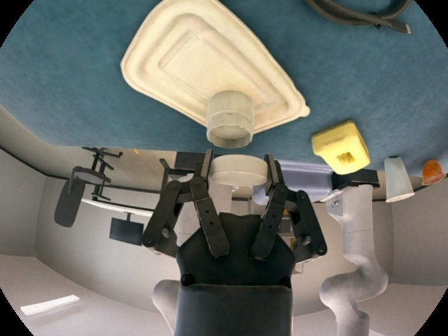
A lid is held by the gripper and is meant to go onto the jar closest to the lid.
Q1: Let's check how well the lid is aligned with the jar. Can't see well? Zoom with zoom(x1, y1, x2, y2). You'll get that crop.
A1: zoom(180, 80, 300, 200)
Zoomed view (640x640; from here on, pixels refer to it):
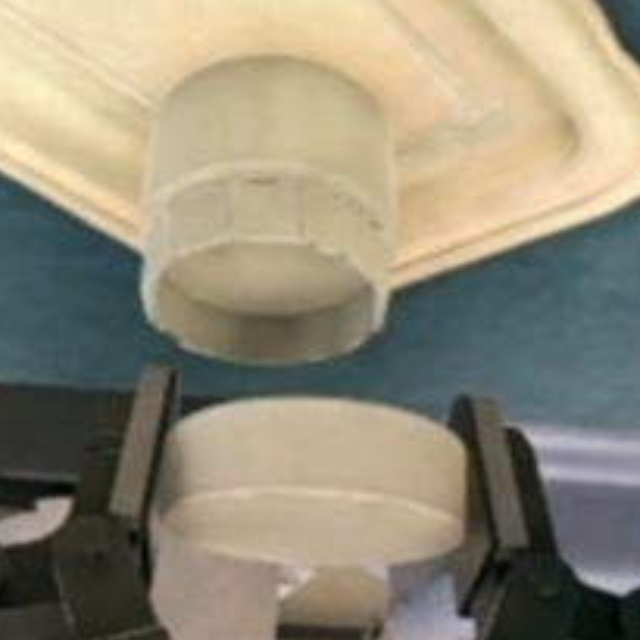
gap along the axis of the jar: 28 mm
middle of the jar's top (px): (264, 308)
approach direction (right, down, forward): [0.06, -0.93, 0.37]
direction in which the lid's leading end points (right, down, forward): [0.07, -0.95, 0.30]
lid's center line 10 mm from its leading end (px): (313, 503)
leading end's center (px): (316, 450)
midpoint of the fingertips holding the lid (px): (315, 423)
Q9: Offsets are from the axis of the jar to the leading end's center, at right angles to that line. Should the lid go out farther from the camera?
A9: No
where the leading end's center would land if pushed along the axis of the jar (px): (319, 319)
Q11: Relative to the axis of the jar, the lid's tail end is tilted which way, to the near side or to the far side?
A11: far side
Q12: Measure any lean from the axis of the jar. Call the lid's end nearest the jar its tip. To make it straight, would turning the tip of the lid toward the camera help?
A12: No
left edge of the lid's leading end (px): (168, 441)
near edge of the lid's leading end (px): (324, 394)
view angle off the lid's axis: 71 deg
